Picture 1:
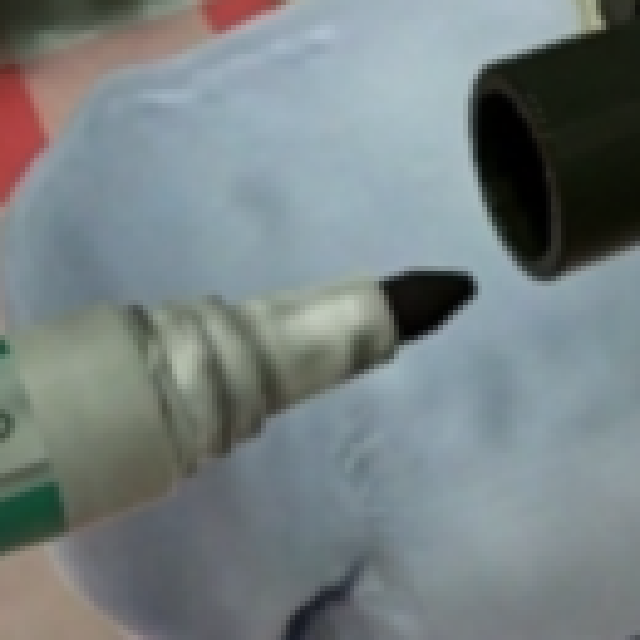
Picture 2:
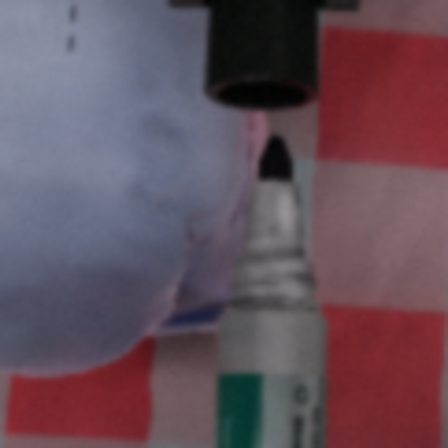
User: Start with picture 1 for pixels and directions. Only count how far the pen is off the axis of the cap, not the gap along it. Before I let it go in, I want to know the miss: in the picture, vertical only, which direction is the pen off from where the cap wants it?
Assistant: Down

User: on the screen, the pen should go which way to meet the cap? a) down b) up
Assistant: b

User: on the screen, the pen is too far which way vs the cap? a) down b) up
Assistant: a

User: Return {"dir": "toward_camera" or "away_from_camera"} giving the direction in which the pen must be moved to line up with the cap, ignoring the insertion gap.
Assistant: {"dir": "toward_camera"}

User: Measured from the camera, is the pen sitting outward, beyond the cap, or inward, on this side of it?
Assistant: Outward

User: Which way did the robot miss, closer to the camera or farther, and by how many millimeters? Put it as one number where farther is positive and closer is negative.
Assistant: +3.8 mm
